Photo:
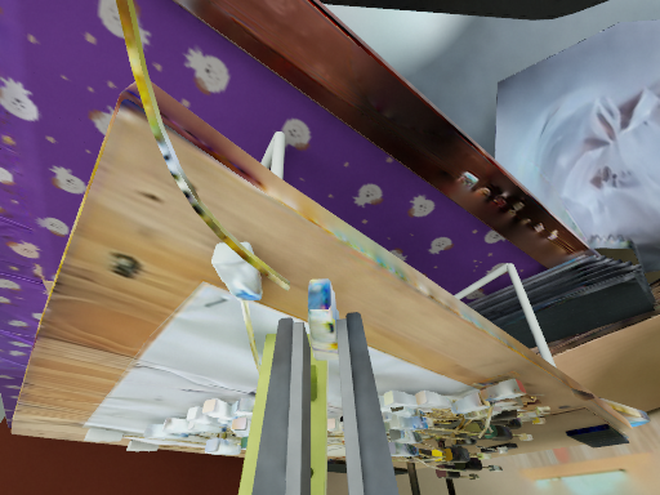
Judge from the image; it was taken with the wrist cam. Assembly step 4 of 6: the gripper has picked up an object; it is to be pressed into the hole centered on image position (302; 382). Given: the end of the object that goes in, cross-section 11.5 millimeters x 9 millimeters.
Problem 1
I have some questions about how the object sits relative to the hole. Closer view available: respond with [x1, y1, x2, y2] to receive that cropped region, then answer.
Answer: [210, 260, 400, 450]
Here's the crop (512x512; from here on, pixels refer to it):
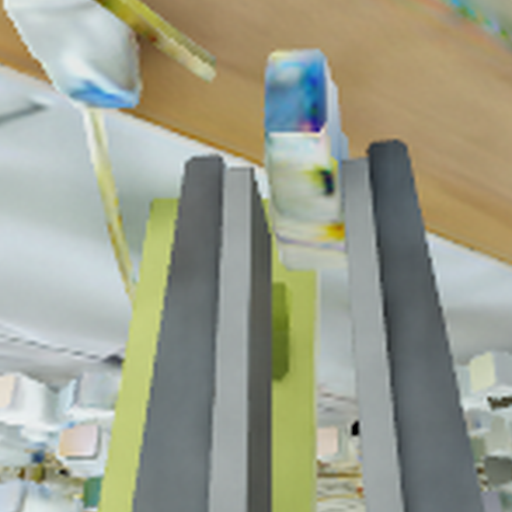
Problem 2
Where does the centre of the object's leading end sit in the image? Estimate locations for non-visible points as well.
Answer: (317, 226)
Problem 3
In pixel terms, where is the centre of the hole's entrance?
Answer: (250, 330)
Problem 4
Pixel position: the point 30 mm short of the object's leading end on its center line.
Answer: (296, 93)
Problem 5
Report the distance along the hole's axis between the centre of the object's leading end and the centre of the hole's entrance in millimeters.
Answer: 44.2 mm
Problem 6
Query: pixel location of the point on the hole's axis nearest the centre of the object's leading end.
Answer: (225, 208)
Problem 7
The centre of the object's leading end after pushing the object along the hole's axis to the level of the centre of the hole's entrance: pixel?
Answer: (321, 345)
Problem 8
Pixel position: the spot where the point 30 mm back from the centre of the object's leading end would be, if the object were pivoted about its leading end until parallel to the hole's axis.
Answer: (313, 89)
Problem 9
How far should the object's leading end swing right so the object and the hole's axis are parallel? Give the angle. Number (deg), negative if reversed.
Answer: -3
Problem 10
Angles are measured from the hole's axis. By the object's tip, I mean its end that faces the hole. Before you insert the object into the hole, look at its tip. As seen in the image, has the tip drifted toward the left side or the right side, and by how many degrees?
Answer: The right side, 3 degrees
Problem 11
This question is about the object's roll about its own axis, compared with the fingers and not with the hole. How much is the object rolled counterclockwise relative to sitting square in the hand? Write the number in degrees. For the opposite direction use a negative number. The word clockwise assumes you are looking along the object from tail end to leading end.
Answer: -3
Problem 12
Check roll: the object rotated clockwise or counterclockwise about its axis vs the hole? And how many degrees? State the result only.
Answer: Counterclockwise, 1°
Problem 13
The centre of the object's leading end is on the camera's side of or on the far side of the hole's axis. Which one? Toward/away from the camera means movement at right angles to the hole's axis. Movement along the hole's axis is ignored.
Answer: Camera's side
